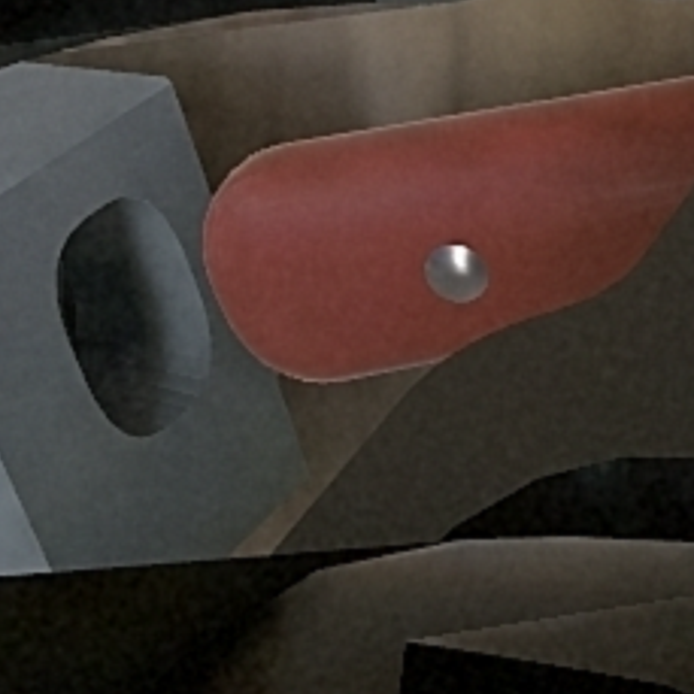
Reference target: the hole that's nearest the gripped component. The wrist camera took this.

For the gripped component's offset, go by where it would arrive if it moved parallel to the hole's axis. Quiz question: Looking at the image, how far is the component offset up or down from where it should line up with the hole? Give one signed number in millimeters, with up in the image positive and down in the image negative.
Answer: +3.9 mm
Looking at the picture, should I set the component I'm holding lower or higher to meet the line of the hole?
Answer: lower
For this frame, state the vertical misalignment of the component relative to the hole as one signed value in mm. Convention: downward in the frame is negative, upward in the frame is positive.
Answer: +3.9 mm
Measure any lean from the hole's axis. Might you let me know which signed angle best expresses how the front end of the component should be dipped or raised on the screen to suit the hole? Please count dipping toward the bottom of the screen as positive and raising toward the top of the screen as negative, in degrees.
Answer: -19°
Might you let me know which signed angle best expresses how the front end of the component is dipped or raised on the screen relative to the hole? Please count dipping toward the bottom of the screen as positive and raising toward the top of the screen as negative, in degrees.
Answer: +19°
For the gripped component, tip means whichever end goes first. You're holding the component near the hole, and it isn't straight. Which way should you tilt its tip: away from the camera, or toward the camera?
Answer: away
